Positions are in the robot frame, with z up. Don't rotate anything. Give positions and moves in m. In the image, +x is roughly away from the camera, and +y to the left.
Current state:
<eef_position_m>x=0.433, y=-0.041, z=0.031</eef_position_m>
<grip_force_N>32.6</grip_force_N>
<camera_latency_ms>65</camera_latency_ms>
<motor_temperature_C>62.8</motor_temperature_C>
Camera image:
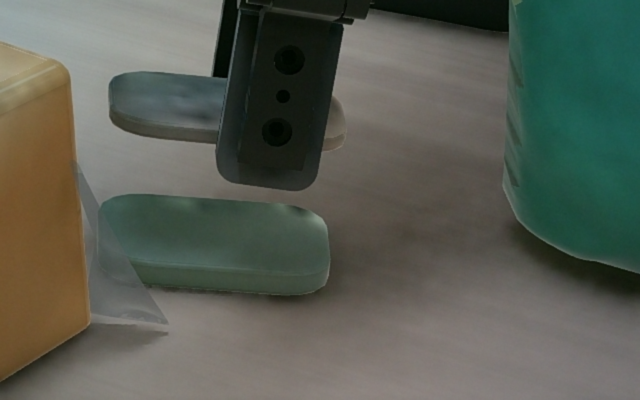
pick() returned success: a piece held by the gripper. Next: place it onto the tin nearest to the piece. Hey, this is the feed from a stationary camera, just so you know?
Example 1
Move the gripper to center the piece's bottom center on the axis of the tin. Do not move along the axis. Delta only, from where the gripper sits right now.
x=0.000, y=0.000, z=0.000
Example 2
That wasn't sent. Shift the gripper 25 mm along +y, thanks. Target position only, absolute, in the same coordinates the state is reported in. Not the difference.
x=0.433, y=-0.016, z=0.031
